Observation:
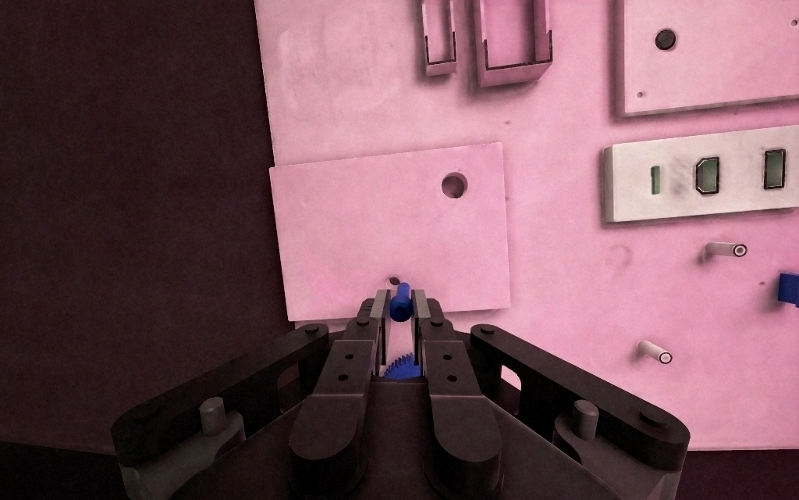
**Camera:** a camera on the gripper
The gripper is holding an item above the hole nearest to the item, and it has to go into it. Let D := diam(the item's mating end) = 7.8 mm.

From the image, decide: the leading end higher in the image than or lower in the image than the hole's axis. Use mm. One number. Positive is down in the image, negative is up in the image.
-0.8
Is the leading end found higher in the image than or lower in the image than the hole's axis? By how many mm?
higher, 0.8 mm
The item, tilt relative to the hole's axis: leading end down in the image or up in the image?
up
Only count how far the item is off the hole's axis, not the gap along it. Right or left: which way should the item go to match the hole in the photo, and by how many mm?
Left, 7.8 mm
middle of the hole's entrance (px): (393, 283)
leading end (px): (403, 287)
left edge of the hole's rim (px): (387, 283)
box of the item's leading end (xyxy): [397, 282, 410, 293]
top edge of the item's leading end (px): (403, 281)
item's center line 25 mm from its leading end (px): (400, 310)
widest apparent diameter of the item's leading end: 13 px
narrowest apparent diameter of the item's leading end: 11 px
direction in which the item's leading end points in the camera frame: [0.09, -0.35, 0.93]
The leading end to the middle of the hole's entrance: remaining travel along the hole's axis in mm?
Unclear from nearly end-on: probably 8 to 28 mm. A side view would help.
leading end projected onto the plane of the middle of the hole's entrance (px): (405, 282)
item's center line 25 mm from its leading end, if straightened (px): (400, 299)
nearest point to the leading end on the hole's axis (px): (391, 288)
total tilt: 15°
